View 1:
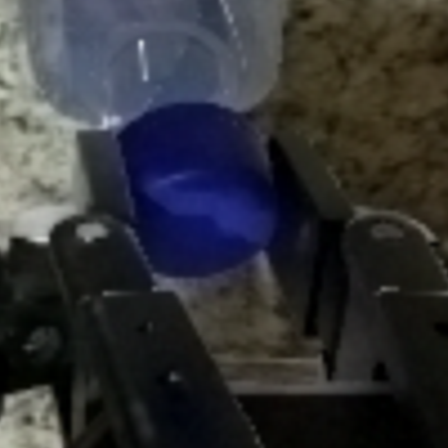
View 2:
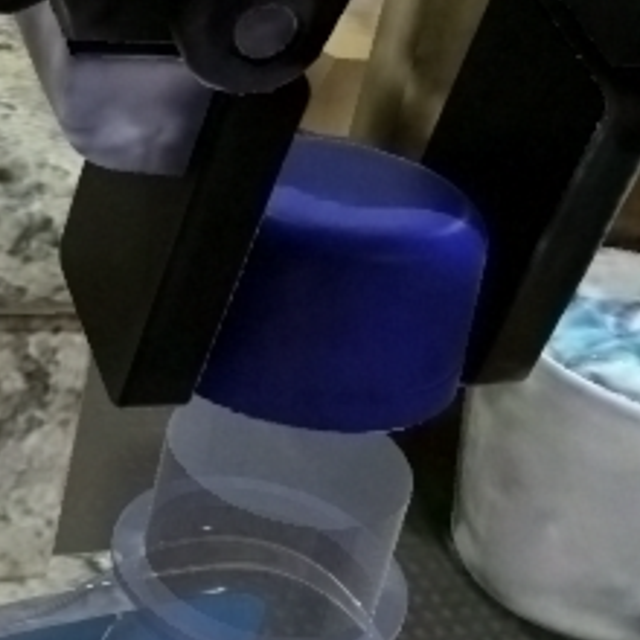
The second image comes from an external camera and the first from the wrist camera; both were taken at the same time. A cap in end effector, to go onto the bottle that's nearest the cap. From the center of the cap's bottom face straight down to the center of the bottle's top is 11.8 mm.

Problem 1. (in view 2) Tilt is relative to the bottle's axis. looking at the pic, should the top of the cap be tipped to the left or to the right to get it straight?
right

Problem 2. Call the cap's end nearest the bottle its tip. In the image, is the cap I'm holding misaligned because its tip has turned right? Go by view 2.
Yes

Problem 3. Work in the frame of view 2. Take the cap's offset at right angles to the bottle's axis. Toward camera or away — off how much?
1.5 mm toward the camera.

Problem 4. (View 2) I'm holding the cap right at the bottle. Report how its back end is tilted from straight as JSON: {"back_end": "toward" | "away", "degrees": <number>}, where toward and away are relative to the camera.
{"back_end": "away", "degrees": 2.0}

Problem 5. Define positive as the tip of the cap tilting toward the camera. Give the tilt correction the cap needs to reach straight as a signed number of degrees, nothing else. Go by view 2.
-2.0
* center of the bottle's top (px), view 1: [169, 127]
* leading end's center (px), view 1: [184, 162]
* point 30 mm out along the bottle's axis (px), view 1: [182, 229]
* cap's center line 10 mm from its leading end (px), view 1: [191, 199]
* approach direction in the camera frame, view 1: [-0.01, -0.65, 0.76]
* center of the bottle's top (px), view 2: [291, 452]
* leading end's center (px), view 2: [302, 356]
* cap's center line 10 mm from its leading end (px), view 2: [320, 264]
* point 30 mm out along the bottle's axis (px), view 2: [363, 187]
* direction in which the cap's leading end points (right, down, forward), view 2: [-0.17, 0.88, 0.43]
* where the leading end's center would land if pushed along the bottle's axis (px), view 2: [275, 455]
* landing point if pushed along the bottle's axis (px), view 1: [179, 125]
